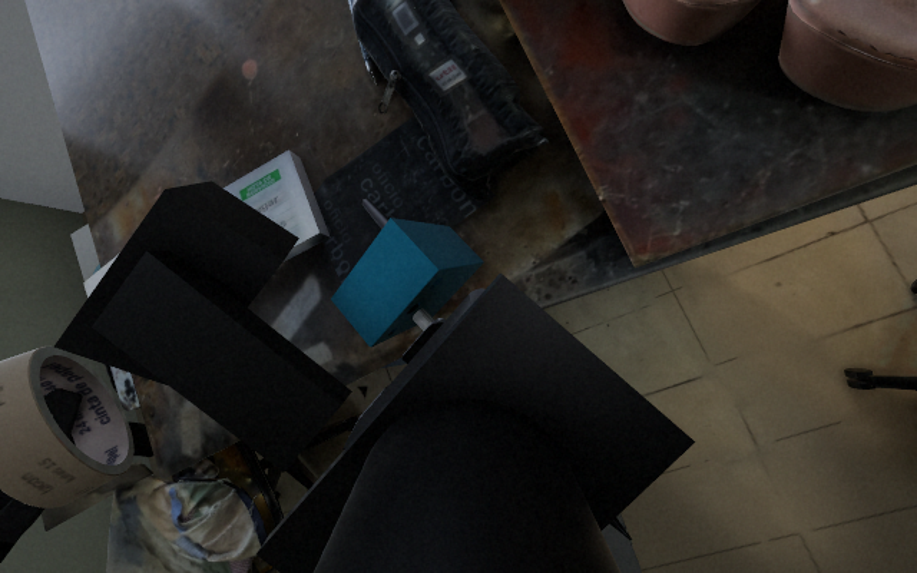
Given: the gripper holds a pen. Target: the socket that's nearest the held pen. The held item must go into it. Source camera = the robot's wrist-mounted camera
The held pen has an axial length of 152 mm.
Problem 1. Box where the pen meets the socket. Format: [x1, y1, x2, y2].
[360, 240, 510, 390]
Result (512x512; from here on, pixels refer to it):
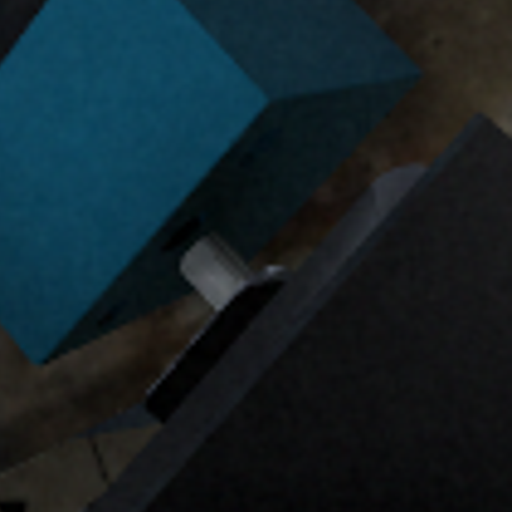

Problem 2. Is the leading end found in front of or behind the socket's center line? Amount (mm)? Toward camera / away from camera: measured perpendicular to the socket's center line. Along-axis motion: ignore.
Unclear from this view: somewhere between 9.0 mm in front and 8.0 mm behind. A closer look or another angle would help.

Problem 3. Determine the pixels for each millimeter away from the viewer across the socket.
1.2

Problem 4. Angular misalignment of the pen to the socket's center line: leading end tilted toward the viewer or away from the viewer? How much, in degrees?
away, 11.9 deg

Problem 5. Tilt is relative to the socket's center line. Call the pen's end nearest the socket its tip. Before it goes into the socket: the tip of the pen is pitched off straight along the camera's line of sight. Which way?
Away from the lens

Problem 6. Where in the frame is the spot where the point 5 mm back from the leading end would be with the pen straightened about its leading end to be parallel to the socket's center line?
(218, 272)

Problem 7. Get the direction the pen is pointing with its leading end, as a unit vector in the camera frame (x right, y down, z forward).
[-0.68, -0.64, 0.37]

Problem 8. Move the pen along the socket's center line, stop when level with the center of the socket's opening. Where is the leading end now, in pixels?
(184, 233)

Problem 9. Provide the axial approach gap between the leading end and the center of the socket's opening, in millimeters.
4.9 mm

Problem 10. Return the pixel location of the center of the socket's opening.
(184, 233)

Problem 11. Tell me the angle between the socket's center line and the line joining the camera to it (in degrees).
77.3 deg
